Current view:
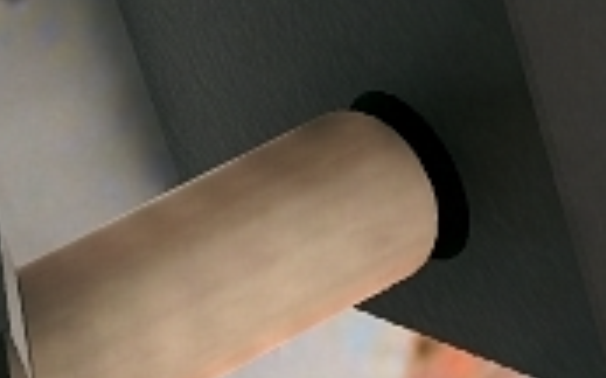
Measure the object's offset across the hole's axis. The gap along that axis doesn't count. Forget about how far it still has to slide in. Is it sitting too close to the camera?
Yes
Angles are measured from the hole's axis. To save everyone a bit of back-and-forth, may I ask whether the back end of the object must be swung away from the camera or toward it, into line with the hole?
Away
